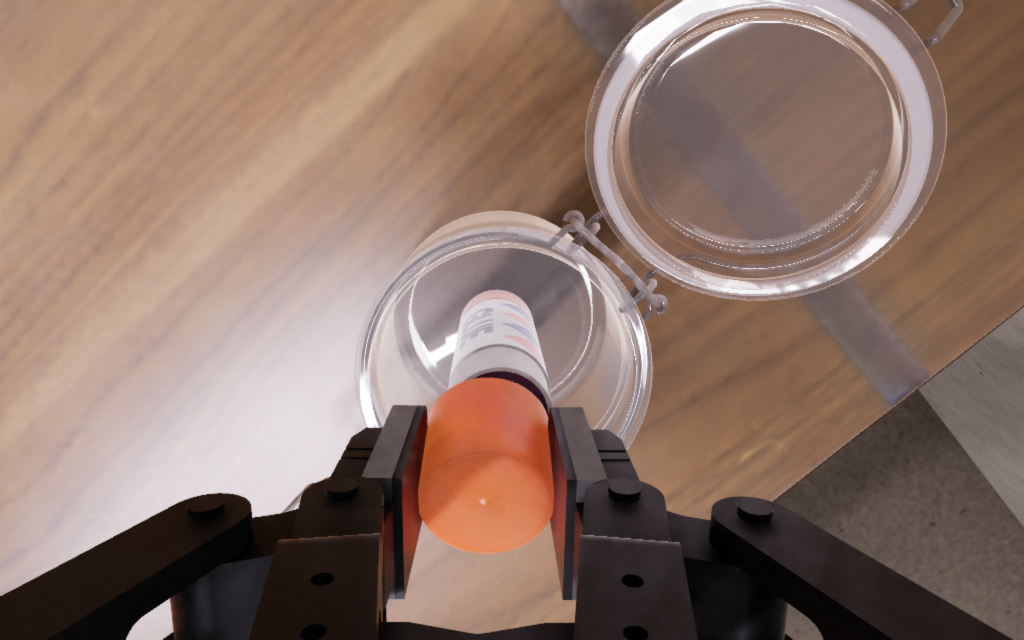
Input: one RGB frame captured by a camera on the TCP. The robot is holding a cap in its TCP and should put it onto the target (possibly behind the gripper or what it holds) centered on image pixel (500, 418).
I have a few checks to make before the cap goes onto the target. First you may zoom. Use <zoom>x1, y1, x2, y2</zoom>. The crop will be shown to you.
<zoom>400, 320, 610, 530</zoom>
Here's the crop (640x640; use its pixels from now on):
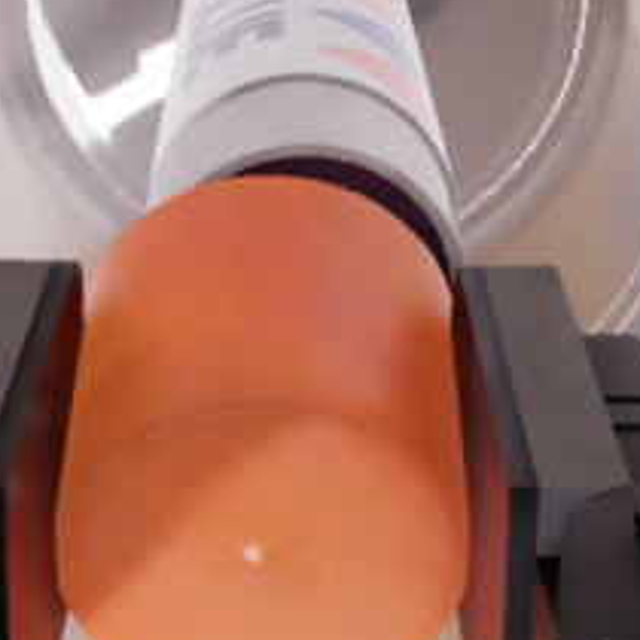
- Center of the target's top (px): (304, 301)
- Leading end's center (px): (269, 332)
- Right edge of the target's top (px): (469, 298)
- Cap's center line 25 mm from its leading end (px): (262, 568)
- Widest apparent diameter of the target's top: 328 px
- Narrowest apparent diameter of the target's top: 307 px
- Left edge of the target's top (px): (139, 304)
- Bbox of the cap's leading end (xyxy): [83, 174, 454, 478]
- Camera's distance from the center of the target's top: 17.2 cm
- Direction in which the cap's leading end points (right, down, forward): [-0.01, -0.46, 0.89]
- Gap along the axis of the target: 8 mm
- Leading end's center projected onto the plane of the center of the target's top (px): (269, 295)
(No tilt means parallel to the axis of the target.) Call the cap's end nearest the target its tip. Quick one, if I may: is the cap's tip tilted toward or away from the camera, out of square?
Toward
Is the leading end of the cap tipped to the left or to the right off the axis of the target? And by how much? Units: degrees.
Right, 1°
